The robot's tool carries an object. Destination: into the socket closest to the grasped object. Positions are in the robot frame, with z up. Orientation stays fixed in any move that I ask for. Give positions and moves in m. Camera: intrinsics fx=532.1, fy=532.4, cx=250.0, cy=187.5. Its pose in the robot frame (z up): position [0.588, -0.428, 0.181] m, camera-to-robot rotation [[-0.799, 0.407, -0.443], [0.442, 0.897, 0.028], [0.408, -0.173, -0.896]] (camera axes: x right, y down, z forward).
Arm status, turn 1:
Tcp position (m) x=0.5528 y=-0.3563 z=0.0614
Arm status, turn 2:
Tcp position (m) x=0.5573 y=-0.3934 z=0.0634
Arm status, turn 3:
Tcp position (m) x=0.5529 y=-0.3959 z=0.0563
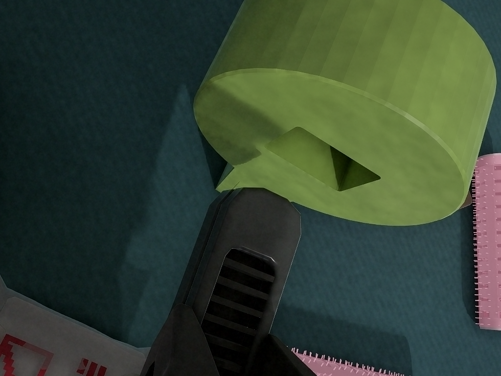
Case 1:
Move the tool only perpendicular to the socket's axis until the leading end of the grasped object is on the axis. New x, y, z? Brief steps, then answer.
Now at x=0.5529 y=-0.3959 z=0.0563
Move by x=-0.0054 y=0.0073 z=0.0057
x: 0.5529 - 0.0054 = 0.5475
y: -0.3959 + 0.0073 = -0.3886
z: 0.0563 + 0.0057 = 0.0620
Final answer: x=0.5475 y=-0.3886 z=0.0620
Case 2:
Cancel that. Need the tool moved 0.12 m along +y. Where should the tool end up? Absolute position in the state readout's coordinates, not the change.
x=0.5529 y=-0.2759 z=0.0563
